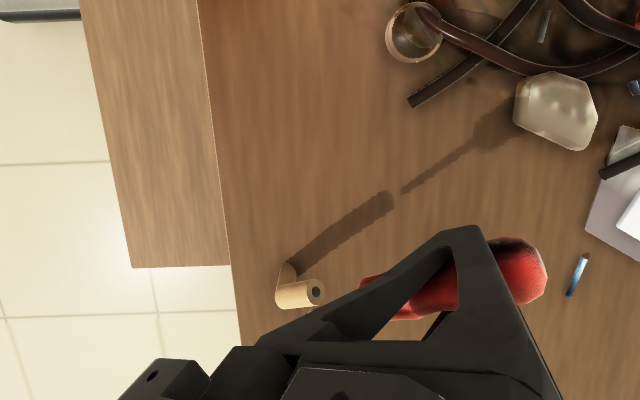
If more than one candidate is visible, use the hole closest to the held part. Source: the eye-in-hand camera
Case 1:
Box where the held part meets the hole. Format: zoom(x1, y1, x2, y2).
zoom(230, 280, 340, 390)
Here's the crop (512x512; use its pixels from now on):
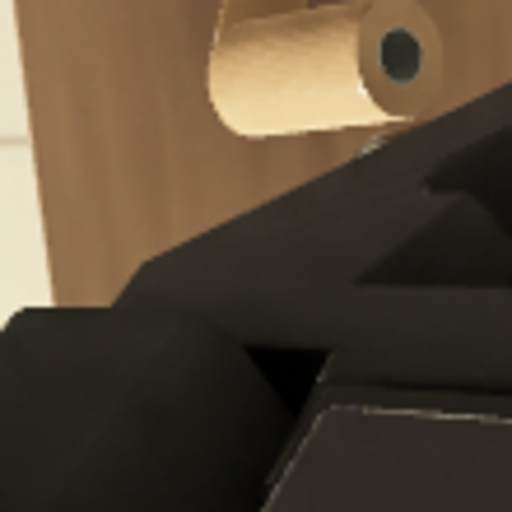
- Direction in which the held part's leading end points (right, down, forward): [-0.76, 0.34, 0.56]
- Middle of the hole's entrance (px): (400, 56)
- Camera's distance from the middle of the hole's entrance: 18.0 cm
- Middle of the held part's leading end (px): (354, 166)
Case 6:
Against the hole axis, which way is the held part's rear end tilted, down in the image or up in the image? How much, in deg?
Unclear from this view: probably between 32.0° up and 1.0° down. I'd look again from closer, or from another side.
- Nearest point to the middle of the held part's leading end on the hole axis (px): (406, 55)
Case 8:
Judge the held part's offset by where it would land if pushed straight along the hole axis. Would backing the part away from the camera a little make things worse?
No
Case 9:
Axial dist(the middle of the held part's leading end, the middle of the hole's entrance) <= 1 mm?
Yes
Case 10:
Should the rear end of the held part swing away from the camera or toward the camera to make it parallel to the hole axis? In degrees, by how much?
Unclear from this view: probably between 30.0° toward and 2.0° away. A closer look or another angle would help.
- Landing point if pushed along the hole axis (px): (348, 166)
